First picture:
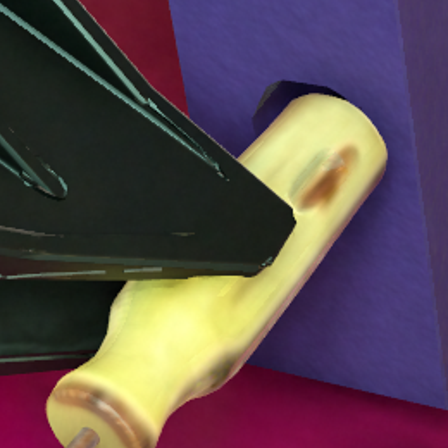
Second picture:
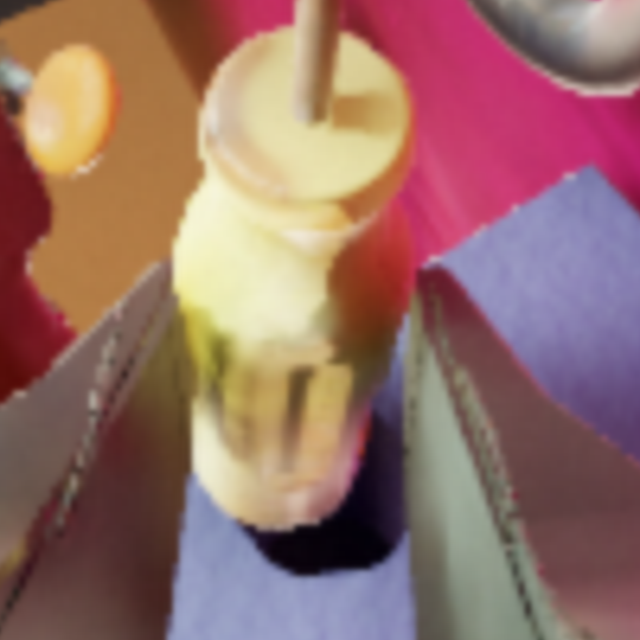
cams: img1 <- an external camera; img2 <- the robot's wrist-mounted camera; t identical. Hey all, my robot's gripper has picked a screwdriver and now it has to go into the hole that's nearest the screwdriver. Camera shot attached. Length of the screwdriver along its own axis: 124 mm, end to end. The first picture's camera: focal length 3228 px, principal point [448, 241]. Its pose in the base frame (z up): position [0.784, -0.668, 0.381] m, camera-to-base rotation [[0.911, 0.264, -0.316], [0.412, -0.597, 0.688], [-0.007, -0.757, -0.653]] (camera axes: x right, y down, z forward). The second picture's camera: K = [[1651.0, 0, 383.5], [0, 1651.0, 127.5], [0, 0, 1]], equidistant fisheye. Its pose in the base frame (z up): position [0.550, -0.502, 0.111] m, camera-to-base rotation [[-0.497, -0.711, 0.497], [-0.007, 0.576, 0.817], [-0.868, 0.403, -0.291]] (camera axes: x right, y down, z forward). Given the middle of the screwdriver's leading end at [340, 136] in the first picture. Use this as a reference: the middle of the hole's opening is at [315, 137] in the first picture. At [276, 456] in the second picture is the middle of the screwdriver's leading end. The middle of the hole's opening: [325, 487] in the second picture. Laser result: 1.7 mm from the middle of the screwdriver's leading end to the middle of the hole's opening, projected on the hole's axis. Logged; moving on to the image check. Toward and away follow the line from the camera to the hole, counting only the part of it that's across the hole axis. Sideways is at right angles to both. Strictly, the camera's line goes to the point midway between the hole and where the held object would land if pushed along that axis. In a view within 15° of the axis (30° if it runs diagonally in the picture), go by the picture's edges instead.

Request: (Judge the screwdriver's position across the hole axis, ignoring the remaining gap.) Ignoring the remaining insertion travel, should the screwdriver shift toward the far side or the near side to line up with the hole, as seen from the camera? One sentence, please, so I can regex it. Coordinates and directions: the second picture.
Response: It should shift toward the near side.
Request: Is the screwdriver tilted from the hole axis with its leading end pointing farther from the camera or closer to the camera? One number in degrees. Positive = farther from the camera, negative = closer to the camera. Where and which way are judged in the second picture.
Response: 3
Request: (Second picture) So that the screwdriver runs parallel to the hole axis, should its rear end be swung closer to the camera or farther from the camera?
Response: farther
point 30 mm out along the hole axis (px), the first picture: [221, 259]
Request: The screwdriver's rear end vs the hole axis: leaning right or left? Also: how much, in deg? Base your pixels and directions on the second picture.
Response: right, 5 degrees
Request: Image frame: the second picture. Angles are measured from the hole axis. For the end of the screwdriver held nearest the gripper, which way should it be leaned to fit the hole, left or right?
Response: left
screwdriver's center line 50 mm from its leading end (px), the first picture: [157, 355]
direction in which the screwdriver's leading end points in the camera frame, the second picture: [-0.09, 0.54, 0.83]
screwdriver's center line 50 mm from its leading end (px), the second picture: [298, 224]
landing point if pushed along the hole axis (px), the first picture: [345, 129]
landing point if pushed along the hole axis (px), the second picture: [277, 463]
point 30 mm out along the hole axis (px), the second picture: [316, 359]
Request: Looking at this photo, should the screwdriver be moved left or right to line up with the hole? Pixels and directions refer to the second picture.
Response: It should be moved right.
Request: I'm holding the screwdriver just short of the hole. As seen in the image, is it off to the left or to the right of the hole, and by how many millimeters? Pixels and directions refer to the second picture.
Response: To the left, 4.8 mm
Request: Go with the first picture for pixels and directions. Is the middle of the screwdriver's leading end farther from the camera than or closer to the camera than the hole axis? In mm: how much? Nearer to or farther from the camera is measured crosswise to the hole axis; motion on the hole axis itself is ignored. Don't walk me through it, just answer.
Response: closer, 5.2 mm
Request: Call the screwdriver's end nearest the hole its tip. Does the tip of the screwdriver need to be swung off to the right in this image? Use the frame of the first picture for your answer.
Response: No.
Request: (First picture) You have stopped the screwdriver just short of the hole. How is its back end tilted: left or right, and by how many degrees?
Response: Left, 2°
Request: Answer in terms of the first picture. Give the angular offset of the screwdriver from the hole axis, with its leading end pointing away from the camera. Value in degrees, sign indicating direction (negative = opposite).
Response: -5
